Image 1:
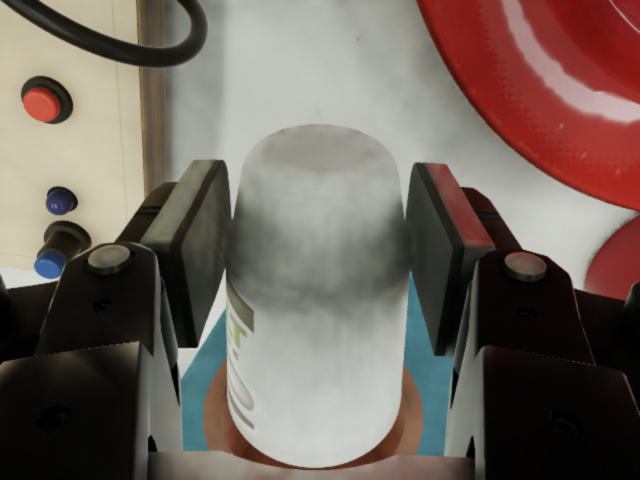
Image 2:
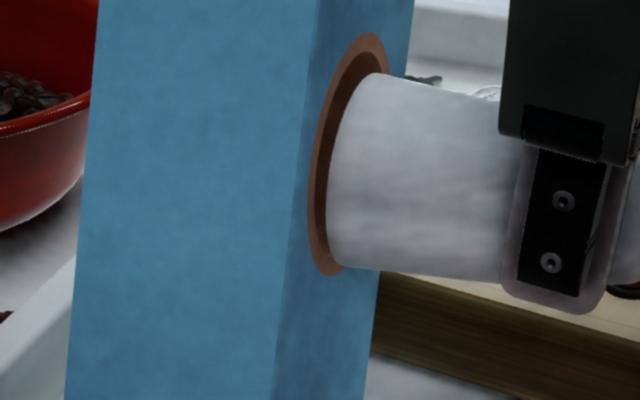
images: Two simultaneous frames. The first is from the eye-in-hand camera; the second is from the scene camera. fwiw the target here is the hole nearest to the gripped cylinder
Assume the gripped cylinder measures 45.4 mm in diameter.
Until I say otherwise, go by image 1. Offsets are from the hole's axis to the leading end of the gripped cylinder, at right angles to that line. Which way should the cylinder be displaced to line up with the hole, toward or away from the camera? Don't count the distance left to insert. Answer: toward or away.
toward
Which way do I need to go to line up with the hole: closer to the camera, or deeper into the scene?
Closer to the camera.
